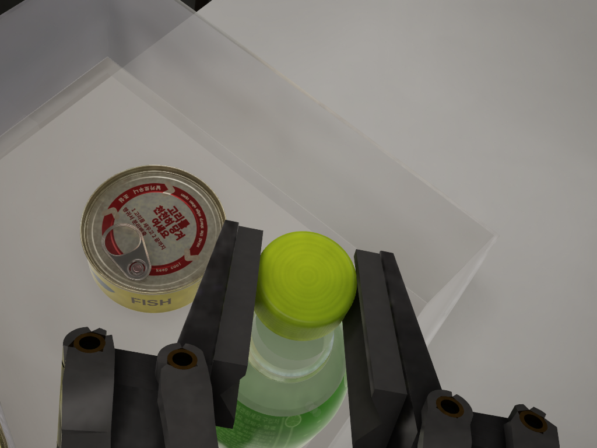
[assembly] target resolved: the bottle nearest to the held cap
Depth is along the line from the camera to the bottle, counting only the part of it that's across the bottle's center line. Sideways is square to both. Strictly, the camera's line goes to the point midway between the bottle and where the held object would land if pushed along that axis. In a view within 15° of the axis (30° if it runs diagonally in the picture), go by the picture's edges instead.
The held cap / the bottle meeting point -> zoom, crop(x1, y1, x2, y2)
crop(200, 210, 410, 420)
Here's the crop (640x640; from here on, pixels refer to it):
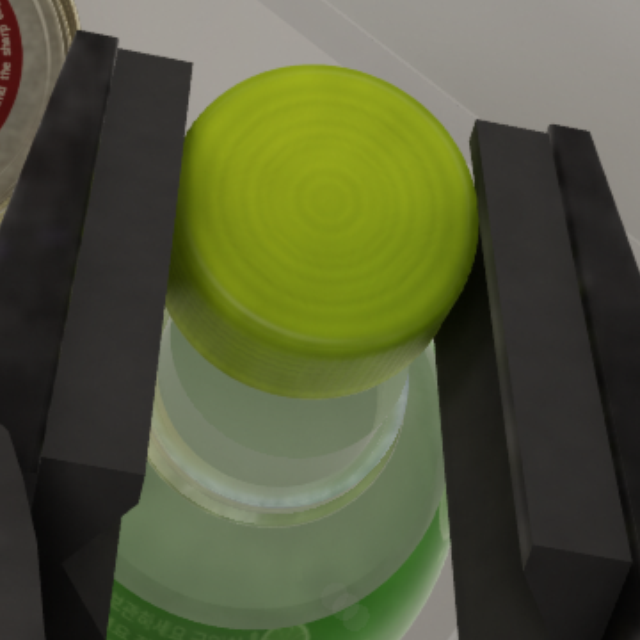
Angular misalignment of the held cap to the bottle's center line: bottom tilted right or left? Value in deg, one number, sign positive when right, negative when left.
0
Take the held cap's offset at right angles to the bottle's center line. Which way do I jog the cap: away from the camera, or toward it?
toward
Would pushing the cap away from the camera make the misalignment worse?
Yes
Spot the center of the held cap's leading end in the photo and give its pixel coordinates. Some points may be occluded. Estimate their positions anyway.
[304, 250]
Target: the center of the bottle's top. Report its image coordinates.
[291, 337]
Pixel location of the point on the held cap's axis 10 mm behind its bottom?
[322, 212]
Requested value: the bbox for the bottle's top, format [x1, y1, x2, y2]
[170, 223, 411, 457]
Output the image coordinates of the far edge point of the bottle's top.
[342, 236]
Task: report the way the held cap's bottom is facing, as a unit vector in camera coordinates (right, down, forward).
[-0.17, 0.45, 0.88]
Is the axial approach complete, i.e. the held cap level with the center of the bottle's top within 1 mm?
no
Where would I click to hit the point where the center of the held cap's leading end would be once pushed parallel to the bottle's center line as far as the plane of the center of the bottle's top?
[279, 301]
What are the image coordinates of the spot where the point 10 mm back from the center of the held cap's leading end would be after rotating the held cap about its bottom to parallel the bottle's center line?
[323, 212]
